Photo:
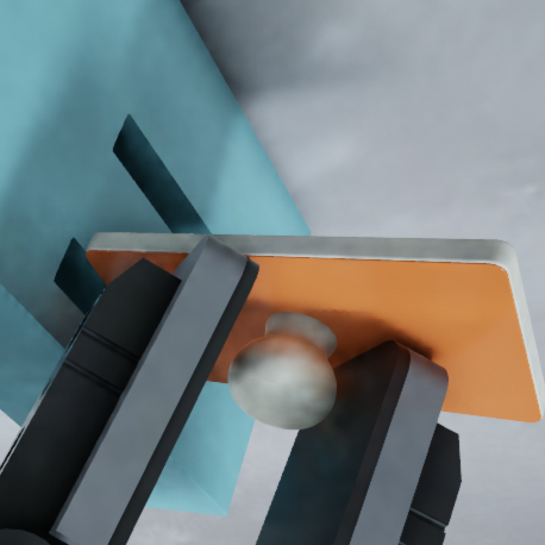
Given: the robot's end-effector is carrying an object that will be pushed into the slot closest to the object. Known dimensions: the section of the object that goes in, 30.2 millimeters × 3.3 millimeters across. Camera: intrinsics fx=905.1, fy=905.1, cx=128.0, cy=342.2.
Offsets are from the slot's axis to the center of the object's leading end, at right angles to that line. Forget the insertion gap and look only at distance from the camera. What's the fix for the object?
Move it away from the camera.

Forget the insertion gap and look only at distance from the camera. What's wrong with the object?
Too close to the camera.

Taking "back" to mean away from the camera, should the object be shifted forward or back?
back

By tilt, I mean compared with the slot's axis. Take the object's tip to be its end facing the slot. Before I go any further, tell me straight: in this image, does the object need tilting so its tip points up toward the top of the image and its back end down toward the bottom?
No

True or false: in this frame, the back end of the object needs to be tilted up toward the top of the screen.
True

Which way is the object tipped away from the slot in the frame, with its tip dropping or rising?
rising

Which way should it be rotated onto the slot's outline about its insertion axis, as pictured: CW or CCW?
CCW

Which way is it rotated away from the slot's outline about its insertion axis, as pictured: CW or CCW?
CW

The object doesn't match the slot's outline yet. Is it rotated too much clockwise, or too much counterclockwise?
It's rotated too much clockwise.

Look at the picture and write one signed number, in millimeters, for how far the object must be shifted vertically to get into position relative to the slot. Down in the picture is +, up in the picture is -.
+3.0 mm
